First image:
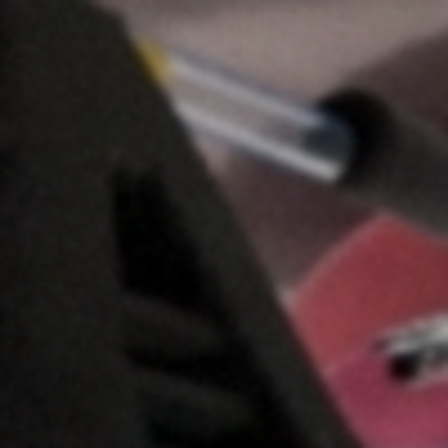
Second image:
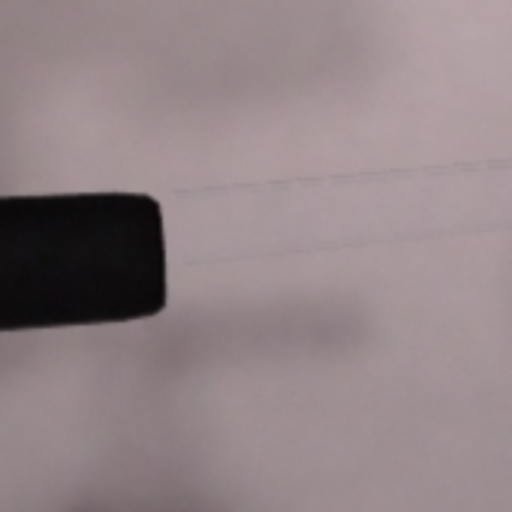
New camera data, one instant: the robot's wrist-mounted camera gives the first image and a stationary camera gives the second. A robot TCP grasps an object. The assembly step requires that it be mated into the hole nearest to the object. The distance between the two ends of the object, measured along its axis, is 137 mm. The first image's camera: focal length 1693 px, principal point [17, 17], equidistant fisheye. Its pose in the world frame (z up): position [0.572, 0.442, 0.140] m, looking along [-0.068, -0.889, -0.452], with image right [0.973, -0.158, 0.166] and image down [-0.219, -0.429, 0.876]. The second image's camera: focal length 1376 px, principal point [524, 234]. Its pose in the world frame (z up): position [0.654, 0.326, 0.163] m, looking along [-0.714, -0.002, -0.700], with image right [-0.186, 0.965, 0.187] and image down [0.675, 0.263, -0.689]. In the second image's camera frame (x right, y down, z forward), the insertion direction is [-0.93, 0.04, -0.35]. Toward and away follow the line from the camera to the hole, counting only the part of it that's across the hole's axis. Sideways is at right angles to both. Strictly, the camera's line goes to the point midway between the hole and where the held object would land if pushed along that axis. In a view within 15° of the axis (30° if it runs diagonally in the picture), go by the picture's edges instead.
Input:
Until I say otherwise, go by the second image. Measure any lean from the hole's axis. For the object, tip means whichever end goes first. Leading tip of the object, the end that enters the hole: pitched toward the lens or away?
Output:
Away
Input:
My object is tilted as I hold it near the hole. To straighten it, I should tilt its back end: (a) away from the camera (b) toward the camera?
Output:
a
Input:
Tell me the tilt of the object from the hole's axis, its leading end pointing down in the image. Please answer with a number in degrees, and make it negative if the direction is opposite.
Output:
+4
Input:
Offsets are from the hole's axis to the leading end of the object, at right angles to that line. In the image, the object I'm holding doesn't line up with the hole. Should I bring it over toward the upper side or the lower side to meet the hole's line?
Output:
lower
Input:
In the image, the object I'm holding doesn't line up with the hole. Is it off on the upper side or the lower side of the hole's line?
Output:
upper
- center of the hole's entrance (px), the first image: [341, 133]
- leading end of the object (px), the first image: [325, 148]
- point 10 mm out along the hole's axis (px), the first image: [290, 101]
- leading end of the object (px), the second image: [176, 228]
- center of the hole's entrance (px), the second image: [159, 254]
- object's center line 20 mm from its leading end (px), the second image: [437, 201]
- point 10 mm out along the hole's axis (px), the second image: [294, 249]
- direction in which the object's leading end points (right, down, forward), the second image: [-0.94, 0.11, -0.31]
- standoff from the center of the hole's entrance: 0.13 cm
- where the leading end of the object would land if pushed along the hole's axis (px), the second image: [158, 229]
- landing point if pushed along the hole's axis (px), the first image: [332, 152]
